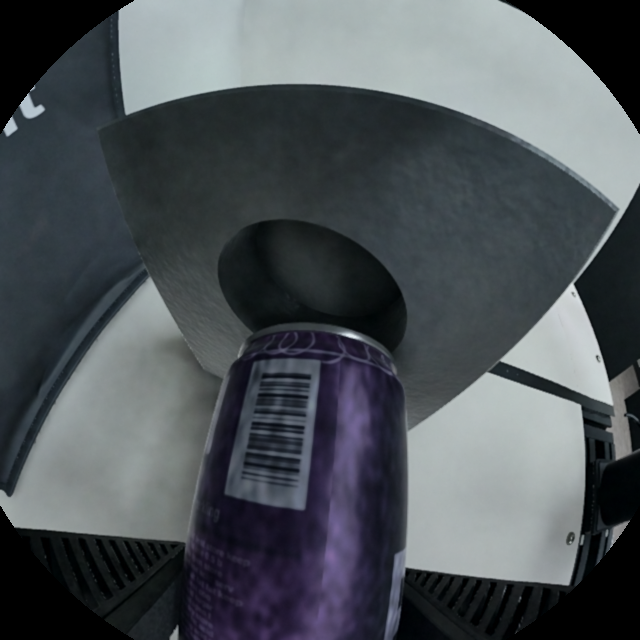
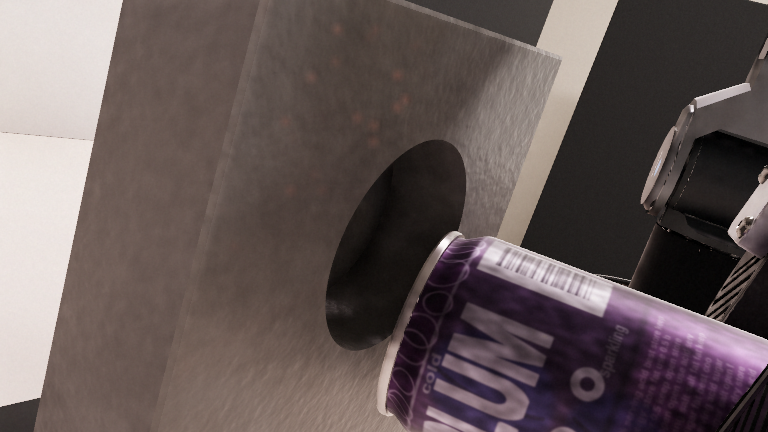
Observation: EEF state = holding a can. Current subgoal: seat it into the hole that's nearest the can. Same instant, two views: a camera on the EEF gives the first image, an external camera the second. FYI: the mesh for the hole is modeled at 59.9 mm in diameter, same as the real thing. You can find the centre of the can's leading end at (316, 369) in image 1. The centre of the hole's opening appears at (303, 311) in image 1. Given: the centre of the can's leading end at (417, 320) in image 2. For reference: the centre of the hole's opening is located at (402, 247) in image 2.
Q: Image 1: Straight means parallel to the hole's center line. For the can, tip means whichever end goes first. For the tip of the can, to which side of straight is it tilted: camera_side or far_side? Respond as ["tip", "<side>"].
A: ["tip", "far_side"]

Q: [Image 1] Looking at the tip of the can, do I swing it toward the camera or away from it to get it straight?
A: Toward

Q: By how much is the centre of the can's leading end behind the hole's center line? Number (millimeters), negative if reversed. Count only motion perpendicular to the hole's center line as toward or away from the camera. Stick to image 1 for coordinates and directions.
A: 17.4

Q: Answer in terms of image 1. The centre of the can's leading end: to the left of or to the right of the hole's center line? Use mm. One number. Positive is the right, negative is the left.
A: 11.0

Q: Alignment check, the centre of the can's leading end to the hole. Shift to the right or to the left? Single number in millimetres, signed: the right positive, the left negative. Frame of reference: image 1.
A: -11.0

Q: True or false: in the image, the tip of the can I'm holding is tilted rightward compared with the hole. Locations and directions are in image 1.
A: False

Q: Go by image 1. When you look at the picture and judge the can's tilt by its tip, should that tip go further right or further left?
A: The tip should go further right.

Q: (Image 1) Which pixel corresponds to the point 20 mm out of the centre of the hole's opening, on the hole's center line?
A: (276, 367)

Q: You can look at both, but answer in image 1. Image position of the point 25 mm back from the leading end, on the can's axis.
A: (308, 442)

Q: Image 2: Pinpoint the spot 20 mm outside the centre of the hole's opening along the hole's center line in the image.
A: (466, 281)

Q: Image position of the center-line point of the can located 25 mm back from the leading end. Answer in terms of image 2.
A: (503, 356)

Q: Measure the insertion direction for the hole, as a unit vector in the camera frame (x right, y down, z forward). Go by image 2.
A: [-0.78, -0.39, 0.48]

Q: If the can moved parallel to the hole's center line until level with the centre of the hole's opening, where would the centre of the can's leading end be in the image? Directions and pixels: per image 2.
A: (395, 307)

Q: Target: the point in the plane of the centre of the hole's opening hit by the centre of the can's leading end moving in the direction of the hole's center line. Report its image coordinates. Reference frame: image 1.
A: (323, 352)
